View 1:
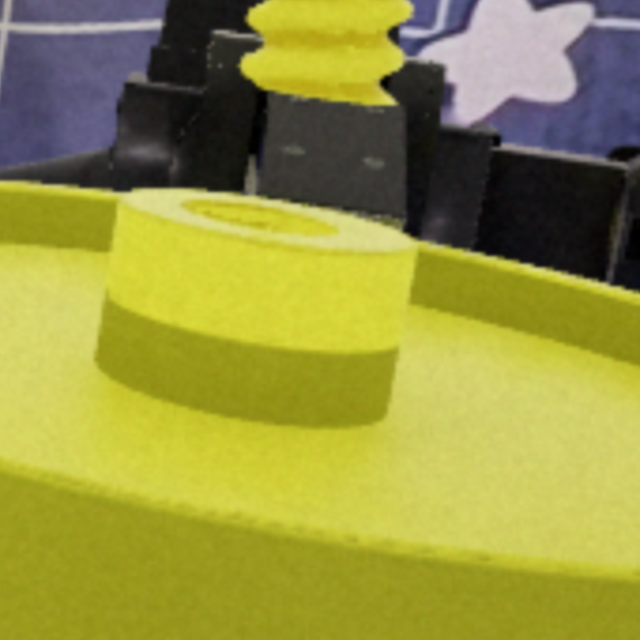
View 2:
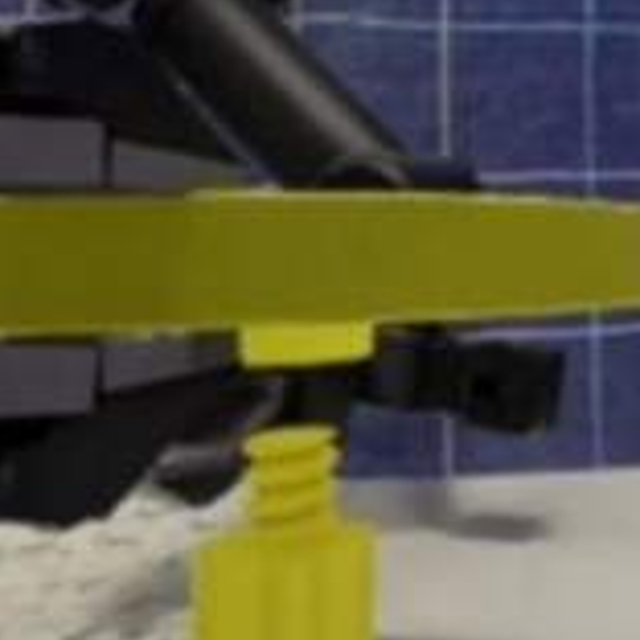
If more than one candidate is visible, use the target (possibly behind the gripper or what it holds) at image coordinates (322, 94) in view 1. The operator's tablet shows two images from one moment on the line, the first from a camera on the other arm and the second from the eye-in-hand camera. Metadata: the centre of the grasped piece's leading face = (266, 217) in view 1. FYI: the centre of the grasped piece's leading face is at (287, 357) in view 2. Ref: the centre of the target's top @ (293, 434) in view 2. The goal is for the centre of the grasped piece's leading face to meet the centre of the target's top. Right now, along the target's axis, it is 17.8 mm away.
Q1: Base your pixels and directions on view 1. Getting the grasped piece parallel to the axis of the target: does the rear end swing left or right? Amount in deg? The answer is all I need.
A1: 1° right
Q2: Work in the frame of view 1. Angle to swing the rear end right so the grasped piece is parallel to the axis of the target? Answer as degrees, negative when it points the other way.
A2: 1
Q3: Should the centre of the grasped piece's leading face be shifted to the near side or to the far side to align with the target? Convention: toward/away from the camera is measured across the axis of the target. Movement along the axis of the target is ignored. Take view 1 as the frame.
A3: Far side
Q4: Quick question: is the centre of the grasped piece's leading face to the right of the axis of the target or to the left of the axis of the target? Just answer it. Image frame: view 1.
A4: Left
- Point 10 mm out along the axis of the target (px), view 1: (311, 163)
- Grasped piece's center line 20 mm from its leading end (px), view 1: (243, 355)
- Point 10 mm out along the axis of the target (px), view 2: (294, 392)
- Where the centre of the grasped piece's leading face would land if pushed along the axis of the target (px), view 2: (284, 430)
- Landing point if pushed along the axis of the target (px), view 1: (285, 92)
